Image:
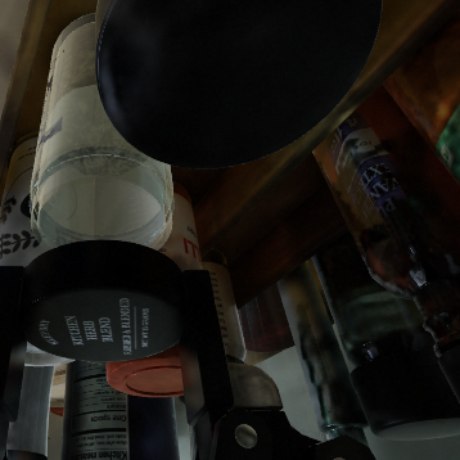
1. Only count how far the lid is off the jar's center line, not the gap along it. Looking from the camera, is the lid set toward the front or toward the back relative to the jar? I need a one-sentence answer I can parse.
It is set toward the back.

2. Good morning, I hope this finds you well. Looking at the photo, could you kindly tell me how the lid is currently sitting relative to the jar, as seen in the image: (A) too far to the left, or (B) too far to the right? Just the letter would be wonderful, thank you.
B

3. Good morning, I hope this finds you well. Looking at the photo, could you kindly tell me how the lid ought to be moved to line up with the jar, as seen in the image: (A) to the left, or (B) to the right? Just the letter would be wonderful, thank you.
A

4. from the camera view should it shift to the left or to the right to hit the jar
to the left
